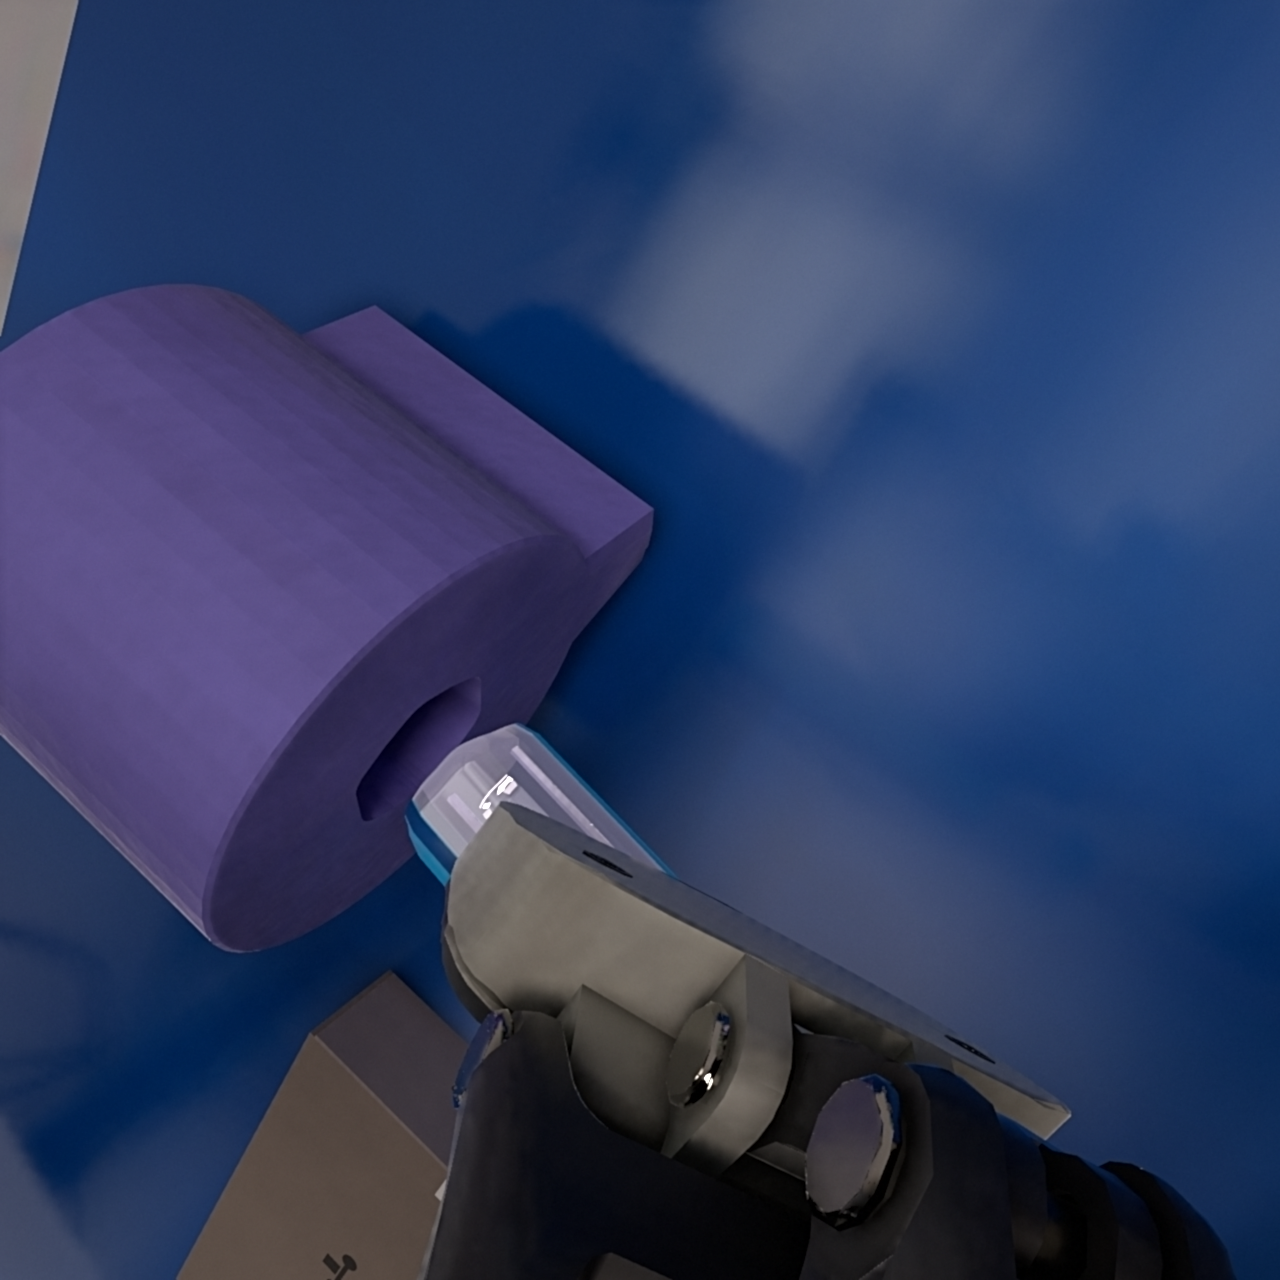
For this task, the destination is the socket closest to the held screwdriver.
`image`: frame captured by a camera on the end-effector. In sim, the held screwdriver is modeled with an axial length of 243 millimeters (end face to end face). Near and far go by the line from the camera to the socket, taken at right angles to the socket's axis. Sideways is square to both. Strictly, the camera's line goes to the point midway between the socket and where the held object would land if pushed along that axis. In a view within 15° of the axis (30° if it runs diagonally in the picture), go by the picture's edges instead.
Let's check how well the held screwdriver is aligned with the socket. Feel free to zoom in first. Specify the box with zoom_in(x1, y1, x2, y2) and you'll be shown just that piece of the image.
zoom_in(300, 590, 570, 860)
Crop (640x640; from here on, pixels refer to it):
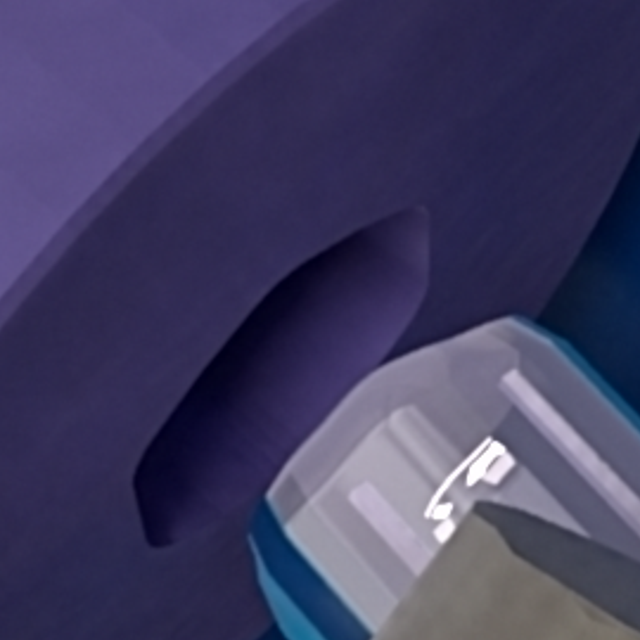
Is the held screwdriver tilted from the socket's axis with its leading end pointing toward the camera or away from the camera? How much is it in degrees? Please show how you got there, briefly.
Leading end at (374, 429)
10 mm back along its center line: (483, 550)
If it were straight, that would be at (501, 538)
The difference has a component of 3.7 px toward the camera
At about 3.99 px/mm, that's 3.7 / 3.99 = 0.9 mm
Its rear end leans asin(0.9 / 10) = 5° that way, so its leading end points away from the camera
Answer: Away, 5°
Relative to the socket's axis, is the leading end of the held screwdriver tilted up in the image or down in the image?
Up
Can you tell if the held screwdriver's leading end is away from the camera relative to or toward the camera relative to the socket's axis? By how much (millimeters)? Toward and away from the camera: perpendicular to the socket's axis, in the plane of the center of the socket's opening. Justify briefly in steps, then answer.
Leading end at (374, 429), socket at (289, 377)
Gap along the axis ≈ 5.4 mm
Pushed straight in, it lands at (306, 372)
Its miss has a component of 9.1 px away from the camera
Scale that way ≈ 5.56 px/mm
Offset = 9.1 / 5.56 = 1.6 mm
Answer: Away, 1.6 mm
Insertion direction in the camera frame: [-0.77, -0.59, 0.24]
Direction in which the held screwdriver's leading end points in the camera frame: [-0.68, -0.64, 0.35]
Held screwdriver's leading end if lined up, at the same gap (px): (357, 435)
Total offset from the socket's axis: 1.9 mm
